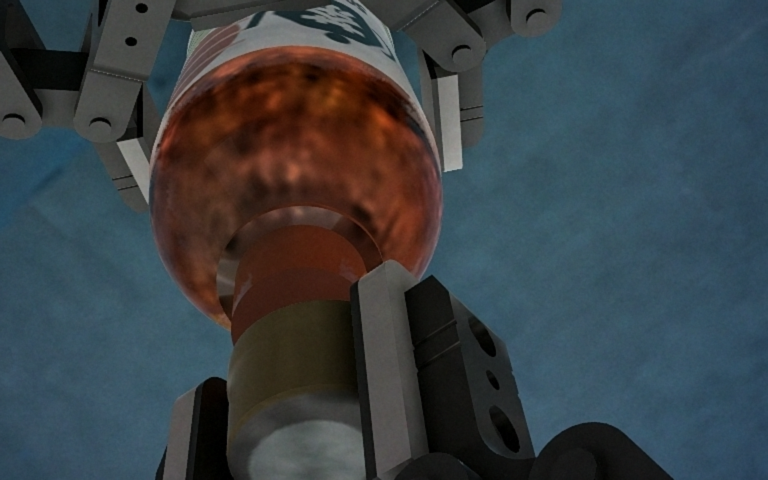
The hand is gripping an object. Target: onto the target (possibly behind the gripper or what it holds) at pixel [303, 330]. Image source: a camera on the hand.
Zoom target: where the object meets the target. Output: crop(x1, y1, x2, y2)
crop(120, 130, 470, 480)
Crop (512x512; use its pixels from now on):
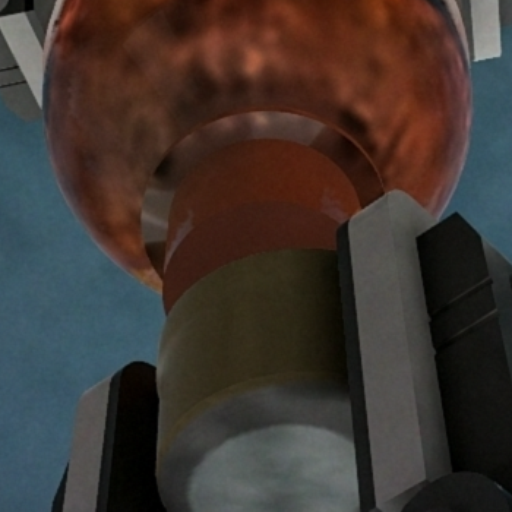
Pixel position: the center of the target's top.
x=268, y=293
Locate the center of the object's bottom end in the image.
x=301, y=352
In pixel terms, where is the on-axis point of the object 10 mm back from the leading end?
x=303, y=423
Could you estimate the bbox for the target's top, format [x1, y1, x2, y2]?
[162, 200, 373, 379]
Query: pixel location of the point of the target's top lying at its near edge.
x=262, y=200
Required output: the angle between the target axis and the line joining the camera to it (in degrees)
32
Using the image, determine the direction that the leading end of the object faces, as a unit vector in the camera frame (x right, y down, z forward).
[-0.07, -0.62, 0.78]
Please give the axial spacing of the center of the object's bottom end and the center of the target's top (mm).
15
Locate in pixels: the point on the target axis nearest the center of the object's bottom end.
x=271, y=367
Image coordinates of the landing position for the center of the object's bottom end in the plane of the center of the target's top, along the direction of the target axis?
x=295, y=279
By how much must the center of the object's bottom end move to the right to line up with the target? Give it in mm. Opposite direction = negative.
-3
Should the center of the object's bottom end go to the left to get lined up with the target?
yes
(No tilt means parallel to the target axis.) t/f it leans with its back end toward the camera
false
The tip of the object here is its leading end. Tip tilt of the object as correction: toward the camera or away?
As correction, the tip should be tilted 12° away from the camera.
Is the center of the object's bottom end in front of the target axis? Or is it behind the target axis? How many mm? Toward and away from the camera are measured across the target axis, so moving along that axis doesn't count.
2 mm in front
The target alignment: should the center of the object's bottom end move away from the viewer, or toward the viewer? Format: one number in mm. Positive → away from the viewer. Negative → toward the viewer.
+2
